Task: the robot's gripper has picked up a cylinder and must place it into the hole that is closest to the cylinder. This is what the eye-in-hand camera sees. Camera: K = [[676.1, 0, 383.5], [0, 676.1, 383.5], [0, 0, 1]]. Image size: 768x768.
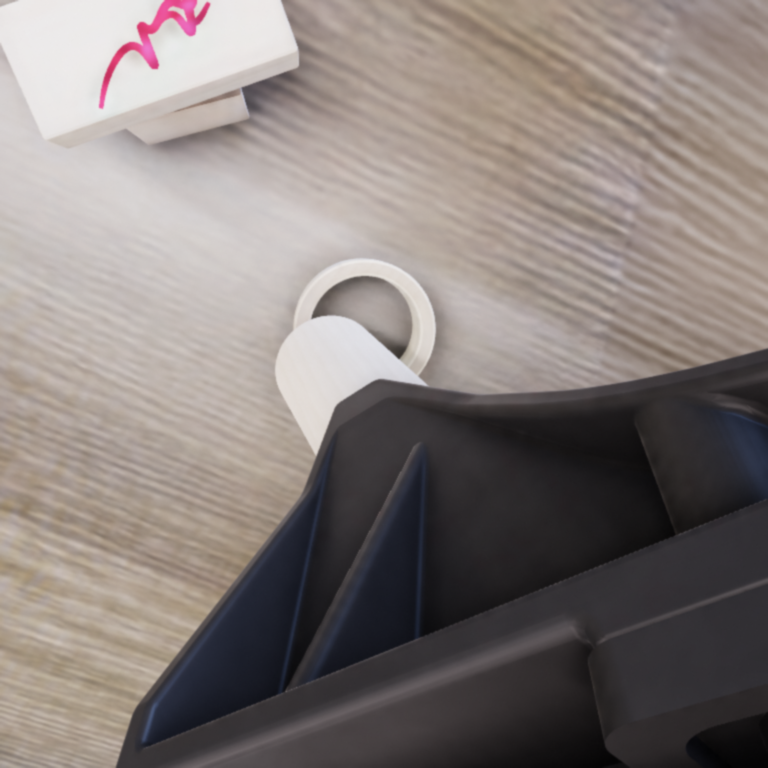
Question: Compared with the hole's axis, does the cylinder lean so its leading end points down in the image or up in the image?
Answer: Up

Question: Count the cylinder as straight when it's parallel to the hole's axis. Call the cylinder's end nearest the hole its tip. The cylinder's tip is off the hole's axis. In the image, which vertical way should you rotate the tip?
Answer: Down

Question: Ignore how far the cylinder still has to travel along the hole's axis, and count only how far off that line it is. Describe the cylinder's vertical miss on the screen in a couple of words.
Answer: Too far down

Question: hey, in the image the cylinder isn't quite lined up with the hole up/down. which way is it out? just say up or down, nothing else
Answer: down

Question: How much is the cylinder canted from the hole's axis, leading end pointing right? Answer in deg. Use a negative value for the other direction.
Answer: -13

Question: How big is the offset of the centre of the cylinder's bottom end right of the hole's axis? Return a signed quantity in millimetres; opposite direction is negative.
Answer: -12

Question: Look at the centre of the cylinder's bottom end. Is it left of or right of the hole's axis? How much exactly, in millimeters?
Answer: 12 mm left

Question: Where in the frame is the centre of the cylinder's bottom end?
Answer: [327, 367]

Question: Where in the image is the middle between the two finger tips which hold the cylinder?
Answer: [410, 437]

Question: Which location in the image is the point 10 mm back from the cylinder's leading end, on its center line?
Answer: [337, 379]

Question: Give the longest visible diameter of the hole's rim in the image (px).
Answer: 113

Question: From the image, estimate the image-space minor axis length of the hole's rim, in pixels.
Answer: 111

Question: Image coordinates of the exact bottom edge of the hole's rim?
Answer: [365, 387]

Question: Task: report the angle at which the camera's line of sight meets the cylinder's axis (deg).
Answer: 24

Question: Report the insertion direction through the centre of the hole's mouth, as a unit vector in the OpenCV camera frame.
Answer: [-0.12, -0.20, 0.97]

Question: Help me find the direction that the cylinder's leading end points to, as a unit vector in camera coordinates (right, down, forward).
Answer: [-0.33, -0.35, 0.88]

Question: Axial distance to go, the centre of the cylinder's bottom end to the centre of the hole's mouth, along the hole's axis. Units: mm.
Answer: Unclear from nearly end-on: probably 0 to 17 mm. A side view would settle it.

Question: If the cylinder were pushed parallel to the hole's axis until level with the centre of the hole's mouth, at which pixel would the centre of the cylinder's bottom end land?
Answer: [326, 361]
